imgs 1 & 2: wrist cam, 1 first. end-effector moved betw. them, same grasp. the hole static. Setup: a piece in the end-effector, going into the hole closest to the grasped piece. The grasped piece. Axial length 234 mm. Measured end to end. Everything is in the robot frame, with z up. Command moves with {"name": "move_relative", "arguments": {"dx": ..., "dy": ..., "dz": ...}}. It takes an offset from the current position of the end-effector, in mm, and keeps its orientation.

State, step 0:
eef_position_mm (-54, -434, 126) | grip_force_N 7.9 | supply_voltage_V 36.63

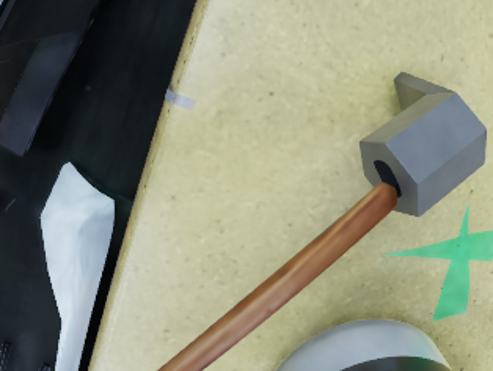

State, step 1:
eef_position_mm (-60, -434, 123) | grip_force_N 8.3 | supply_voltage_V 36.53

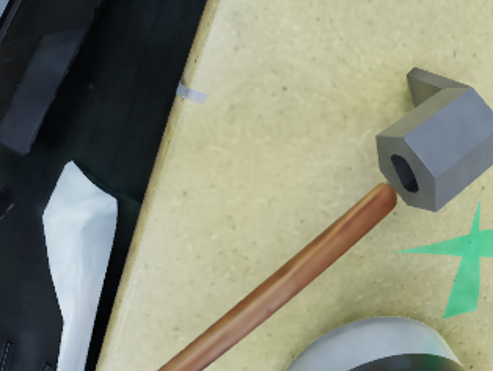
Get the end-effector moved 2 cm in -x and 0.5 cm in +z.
{"name": "move_relative", "arguments": {"dx": -20, "dy": 0, "dz": 5}}
